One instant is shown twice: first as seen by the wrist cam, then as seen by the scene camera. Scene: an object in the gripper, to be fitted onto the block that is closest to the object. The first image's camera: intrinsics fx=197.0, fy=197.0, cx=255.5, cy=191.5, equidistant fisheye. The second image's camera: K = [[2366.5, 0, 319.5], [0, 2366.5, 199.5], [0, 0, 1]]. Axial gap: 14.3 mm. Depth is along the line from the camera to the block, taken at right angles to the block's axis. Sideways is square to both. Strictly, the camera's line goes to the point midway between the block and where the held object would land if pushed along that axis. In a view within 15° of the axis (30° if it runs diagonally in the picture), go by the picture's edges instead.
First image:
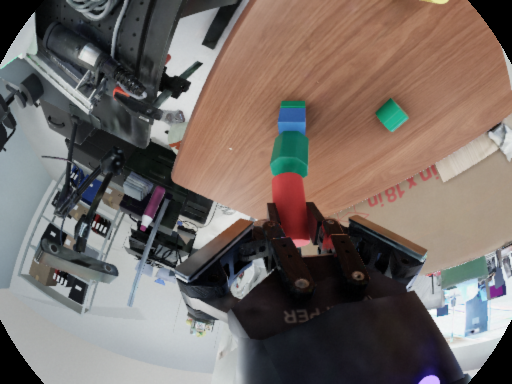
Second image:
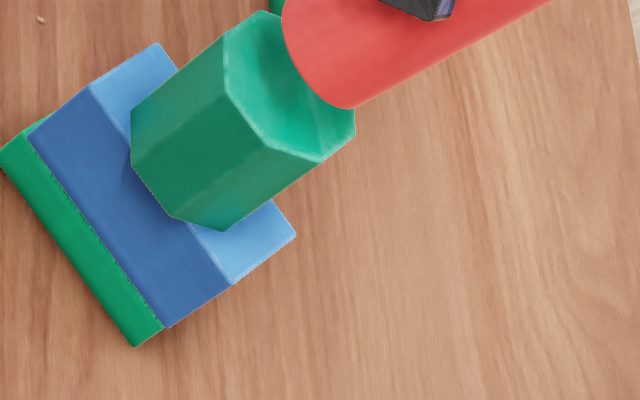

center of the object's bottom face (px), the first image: x=287, y=180
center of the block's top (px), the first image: x=289, y=170
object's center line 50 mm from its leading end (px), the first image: x=291, y=231
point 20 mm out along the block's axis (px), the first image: x=287, y=186
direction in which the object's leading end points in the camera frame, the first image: [0.00, -0.88, 0.47]
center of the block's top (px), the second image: x=291, y=84
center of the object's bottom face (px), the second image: x=323, y=50
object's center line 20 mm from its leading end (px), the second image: x=391, y=12
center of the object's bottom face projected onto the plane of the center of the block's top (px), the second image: x=286, y=79
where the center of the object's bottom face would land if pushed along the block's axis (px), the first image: x=288, y=169

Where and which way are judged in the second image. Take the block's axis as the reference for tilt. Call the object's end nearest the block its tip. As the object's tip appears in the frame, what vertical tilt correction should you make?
Tip tilted down

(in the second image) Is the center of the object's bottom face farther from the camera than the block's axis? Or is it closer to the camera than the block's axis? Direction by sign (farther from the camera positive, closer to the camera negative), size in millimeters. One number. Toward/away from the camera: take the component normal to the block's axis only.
0

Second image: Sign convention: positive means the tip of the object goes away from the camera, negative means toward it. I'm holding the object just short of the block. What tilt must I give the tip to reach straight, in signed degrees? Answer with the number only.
9

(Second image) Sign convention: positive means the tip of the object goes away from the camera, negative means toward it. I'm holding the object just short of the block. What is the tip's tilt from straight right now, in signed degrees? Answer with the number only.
-9
